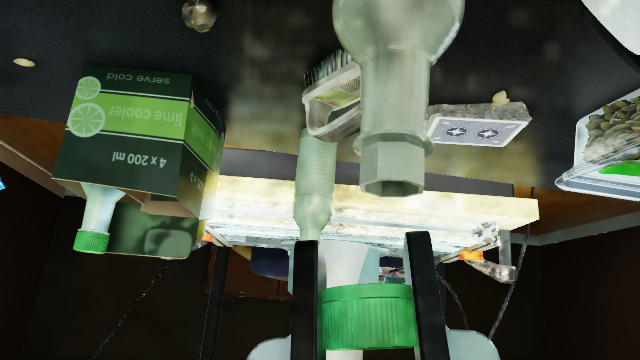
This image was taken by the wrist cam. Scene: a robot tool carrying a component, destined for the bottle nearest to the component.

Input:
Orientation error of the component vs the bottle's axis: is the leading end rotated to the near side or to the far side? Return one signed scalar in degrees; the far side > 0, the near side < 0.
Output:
4
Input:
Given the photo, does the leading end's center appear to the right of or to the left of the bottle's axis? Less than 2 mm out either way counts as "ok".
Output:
left
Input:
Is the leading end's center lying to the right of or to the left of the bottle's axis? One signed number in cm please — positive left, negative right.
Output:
0.7
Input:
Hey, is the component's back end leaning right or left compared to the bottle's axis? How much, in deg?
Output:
right, 7 degrees
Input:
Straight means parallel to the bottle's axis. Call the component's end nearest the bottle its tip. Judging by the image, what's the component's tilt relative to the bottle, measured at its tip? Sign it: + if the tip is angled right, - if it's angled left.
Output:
-7°
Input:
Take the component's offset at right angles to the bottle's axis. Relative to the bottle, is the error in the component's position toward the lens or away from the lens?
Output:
Toward the lens
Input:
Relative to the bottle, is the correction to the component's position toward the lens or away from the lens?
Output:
Away from the lens
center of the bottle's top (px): (391, 189)
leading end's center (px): (365, 289)
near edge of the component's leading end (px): (364, 283)
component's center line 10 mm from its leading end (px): (368, 326)
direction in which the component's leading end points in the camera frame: [-0.04, -0.93, 0.37]
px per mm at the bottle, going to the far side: 0.9
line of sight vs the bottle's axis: 73 degrees
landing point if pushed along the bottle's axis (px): (370, 184)
